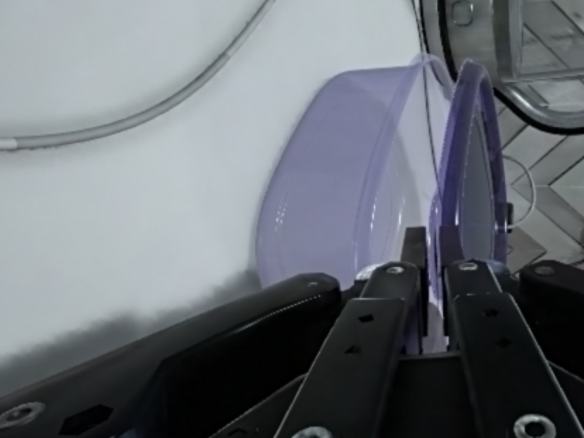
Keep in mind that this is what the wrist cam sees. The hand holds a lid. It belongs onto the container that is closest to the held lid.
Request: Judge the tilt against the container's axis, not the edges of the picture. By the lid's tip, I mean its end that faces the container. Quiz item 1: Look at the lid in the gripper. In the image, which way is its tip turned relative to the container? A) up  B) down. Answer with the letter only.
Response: B
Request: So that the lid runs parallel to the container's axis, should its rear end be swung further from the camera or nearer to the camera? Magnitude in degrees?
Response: 0.6° nearer
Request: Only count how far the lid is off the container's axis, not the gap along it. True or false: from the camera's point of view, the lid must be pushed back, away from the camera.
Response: False
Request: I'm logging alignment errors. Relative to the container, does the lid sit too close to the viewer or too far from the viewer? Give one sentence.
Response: It sits too far from the viewer.
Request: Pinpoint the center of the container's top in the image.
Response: [438, 223]
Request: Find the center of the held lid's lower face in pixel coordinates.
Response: [475, 225]
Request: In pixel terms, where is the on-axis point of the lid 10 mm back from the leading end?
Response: [492, 224]
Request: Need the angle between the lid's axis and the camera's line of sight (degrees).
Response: 79.9
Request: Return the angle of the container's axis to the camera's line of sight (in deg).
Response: 74.3
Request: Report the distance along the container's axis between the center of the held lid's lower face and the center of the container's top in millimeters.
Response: 19 mm
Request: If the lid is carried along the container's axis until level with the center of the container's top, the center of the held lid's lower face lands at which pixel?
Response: [445, 223]
